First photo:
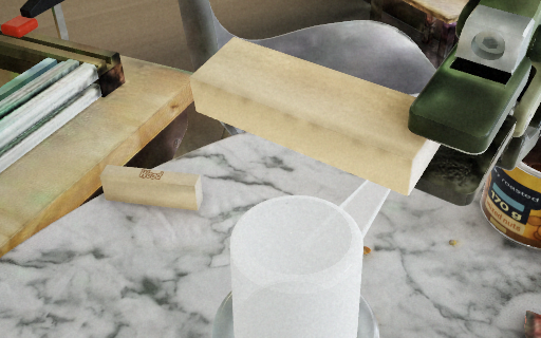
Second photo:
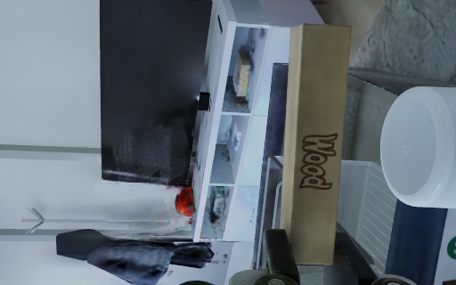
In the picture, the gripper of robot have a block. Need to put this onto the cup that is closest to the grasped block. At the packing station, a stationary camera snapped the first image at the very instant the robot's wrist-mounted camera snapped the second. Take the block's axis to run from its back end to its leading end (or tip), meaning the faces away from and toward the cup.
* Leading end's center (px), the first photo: (313, 126)
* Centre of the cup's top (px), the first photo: (296, 233)
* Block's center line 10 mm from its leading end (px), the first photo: (313, 102)
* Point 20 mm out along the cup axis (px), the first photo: (296, 187)
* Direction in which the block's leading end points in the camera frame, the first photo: [0.06, 0.68, 0.73]
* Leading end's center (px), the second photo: (333, 143)
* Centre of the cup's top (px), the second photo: (406, 145)
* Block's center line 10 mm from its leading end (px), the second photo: (302, 142)
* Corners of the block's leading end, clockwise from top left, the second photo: (332, 29), (352, 25), (333, 265), (317, 236)
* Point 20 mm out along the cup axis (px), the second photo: (355, 143)
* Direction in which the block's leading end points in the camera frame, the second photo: [1.00, 0.03, 0.03]
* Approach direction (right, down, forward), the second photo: [0.98, 0.04, 0.18]
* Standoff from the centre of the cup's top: 34.4 mm
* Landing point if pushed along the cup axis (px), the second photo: (427, 147)
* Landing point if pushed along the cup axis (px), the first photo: (311, 208)

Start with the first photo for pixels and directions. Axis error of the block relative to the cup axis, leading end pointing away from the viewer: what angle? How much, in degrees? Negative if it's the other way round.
8.9

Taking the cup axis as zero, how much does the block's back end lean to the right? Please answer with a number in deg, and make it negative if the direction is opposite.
-2.2

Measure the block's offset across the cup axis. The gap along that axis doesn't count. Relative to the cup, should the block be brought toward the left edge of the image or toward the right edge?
It should be brought toward the left edge.

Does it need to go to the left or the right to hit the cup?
left

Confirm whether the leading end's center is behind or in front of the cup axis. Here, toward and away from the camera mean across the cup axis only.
Behind

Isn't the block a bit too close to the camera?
No

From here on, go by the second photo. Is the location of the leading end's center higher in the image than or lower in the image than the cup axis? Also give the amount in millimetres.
0.3 mm lower
